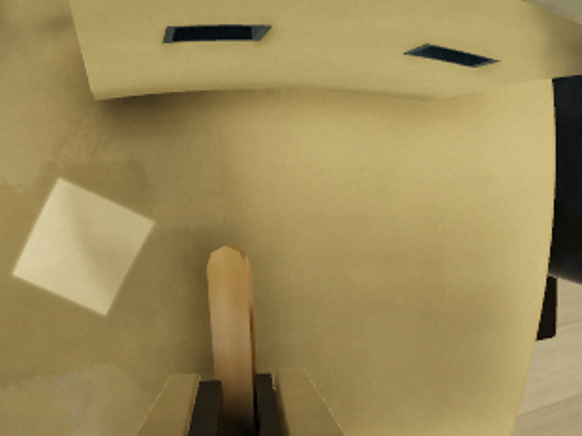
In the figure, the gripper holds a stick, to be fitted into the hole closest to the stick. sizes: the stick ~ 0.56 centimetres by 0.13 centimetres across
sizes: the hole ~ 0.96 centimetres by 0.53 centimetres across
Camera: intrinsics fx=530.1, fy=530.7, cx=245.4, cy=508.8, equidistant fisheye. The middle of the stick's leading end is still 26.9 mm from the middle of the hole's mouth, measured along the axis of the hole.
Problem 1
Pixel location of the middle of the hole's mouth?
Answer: [216, 33]

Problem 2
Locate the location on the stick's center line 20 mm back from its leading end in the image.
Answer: [236, 393]

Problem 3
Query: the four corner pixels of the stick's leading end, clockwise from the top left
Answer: [208, 246], [214, 245], [246, 244], [241, 245]

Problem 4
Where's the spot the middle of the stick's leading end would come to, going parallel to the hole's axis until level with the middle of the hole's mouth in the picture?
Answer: [212, 42]

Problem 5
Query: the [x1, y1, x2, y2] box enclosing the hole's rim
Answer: [171, 26, 263, 41]

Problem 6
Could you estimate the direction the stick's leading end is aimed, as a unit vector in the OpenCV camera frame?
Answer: [-0.05, -0.85, -0.53]

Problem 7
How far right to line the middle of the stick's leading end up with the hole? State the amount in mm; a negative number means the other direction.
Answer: 0.4

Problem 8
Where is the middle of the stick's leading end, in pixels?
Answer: [227, 245]

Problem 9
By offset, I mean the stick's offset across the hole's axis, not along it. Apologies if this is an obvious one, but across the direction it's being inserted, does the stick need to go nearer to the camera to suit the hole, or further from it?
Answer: nearer

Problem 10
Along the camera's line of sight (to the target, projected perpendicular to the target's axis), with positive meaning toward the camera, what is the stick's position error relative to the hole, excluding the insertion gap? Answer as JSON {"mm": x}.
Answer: {"mm": -3.8}

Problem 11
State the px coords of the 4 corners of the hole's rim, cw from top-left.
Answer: [175, 27], [263, 26], [252, 39], [171, 41]

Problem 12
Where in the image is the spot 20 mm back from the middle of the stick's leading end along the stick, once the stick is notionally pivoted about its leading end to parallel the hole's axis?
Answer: [237, 392]

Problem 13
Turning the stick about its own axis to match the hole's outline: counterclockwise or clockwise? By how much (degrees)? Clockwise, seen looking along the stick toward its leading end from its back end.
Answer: Clockwise, 38°

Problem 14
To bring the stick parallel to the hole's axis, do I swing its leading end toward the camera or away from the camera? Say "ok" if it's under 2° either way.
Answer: ok

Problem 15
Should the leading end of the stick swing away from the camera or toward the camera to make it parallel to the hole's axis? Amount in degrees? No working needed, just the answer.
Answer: Toward, 1°
